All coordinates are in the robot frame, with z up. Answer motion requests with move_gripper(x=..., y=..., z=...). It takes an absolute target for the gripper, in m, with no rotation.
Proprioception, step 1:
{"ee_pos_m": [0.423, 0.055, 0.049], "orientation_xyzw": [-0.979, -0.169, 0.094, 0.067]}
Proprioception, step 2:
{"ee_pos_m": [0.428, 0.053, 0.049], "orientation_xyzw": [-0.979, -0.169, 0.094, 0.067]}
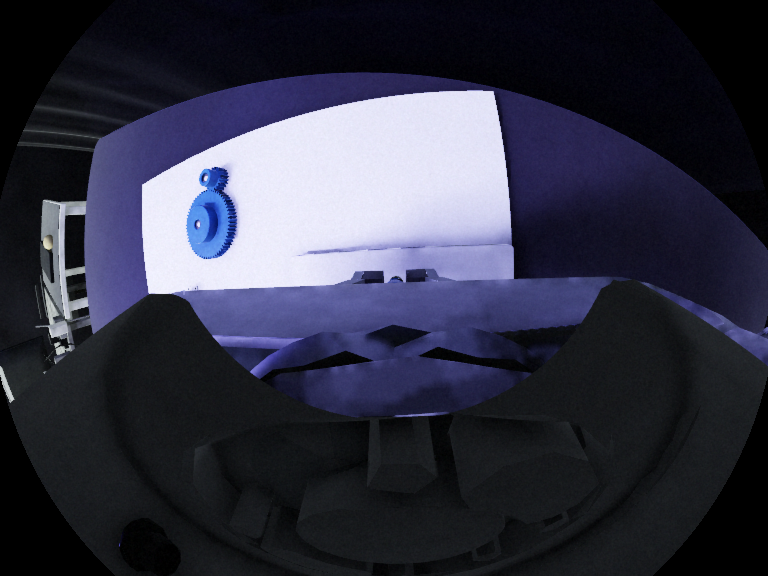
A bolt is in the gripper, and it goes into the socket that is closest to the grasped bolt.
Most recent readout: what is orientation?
[-0.979, -0.169, 0.094, 0.067]

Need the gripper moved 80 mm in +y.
move_gripper(x=0.428, y=0.133, z=0.049)
